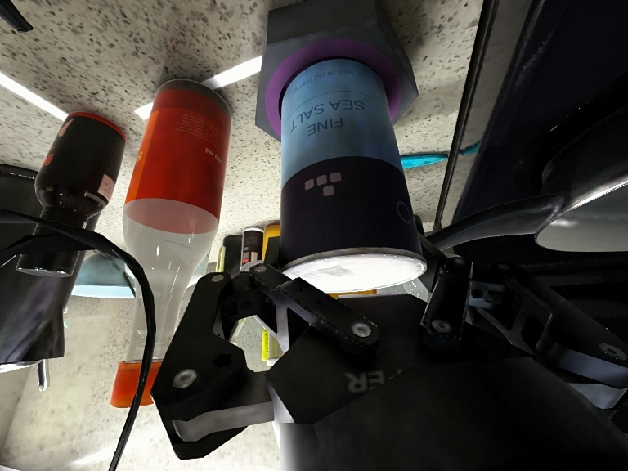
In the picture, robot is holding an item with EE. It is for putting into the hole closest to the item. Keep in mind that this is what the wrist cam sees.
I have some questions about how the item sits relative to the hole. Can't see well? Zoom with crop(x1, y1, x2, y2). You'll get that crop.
crop(190, 0, 540, 350)
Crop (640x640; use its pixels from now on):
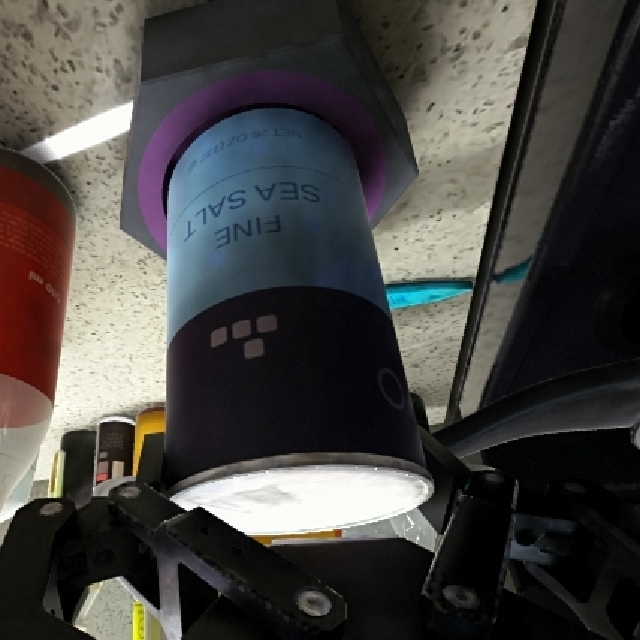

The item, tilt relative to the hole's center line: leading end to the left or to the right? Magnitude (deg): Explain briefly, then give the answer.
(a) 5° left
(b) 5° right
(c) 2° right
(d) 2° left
Leading end at (262, 206)
50 mm back along its center line: (272, 295)
If it were straight, that would be at (269, 299)
The difference has a component of 3.8 px to the right
At about 2.49 px/mm, that's 3.8 / 2.49 = 1.5 mm
Its rear end leans asin(1.5 / 50) = 2° that way, so its leading end points to the left
Answer: d

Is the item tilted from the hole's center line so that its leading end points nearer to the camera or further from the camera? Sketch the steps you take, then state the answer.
Leading end at (262, 206)
50 mm back along its center line: (272, 295)
If it were straight, that would be at (269, 299)
The difference has a component of 2.6 px nearer to the camera
At about 1.56 px/mm, that's 2.6 / 1.56 = 1.7 mm
Its rear end leans asin(1.7 / 50) = 2° that way, so its leading end points further from the camera
Answer: further

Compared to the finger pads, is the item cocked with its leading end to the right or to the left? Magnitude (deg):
0°

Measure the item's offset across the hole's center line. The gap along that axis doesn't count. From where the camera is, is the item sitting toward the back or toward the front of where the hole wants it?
front
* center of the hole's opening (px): (260, 203)
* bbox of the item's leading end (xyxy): [168, 107, 358, 273]
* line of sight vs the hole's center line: 42°
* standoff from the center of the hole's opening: 4.1 mm
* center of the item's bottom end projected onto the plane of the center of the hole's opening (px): (262, 199)
